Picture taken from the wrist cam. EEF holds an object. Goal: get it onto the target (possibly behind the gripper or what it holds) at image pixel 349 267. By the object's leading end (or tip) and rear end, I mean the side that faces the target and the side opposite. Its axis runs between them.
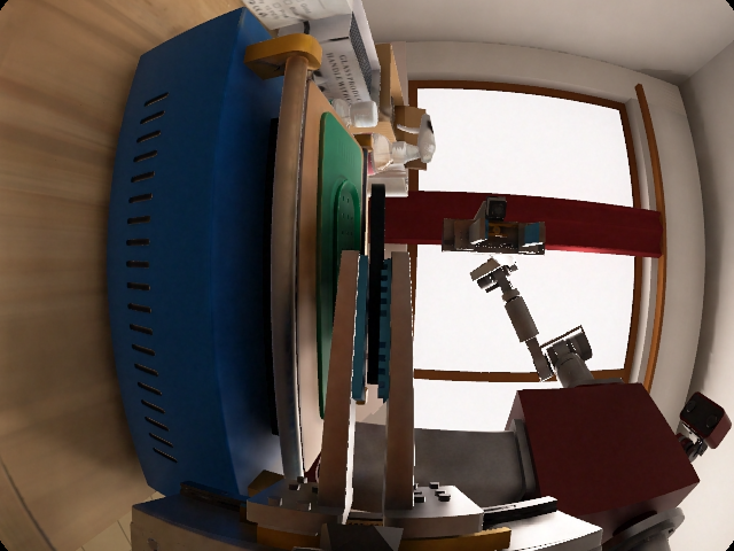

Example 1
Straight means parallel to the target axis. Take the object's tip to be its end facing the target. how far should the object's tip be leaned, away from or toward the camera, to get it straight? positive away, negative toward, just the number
+9°

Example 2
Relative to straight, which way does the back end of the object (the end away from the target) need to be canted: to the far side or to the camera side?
Camera side

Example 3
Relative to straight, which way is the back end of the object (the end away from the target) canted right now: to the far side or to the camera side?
Far side
